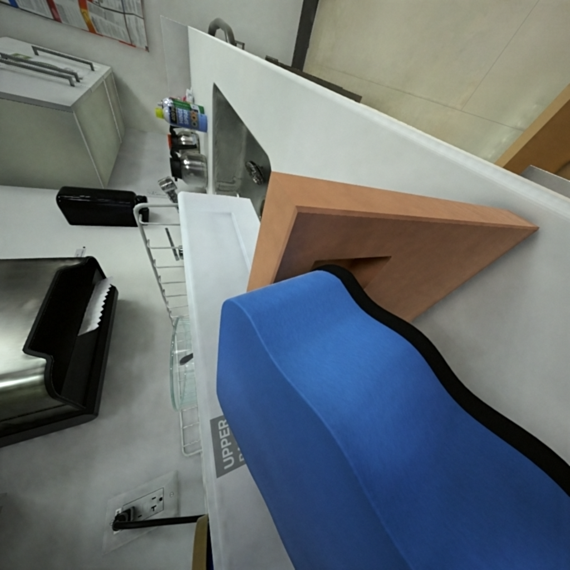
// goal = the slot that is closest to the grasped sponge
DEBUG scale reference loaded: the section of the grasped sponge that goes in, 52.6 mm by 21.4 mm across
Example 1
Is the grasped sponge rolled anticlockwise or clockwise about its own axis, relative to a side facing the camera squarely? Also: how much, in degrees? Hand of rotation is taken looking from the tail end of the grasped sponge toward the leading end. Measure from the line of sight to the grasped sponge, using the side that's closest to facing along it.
Clockwise, 23 deg

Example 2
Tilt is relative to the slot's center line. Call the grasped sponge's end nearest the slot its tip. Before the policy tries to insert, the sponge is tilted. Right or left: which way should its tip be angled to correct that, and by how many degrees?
Right, 16 degrees

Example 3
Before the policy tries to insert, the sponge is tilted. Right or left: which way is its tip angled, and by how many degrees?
Left, 16 degrees

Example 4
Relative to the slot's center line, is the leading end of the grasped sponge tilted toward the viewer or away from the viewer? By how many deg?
Toward, 5 deg

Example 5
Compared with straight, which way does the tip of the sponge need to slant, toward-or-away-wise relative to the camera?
Away from the camera

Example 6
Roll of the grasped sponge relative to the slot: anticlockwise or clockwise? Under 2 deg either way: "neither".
neither

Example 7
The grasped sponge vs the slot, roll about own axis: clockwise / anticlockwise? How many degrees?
Clockwise, 1 deg

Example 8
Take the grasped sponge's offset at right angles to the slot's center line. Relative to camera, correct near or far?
Far

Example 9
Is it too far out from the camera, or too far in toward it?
Too far in toward the camera, 18.4 mm.
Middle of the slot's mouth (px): (315, 317)
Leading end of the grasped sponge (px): (256, 339)
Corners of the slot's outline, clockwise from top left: (314, 259), (392, 256), (315, 345), (264, 358)
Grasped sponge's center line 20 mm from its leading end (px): (306, 415)
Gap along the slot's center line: 6.8 mm
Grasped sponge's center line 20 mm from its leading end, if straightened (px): (282, 431)
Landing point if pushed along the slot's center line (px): (250, 317)
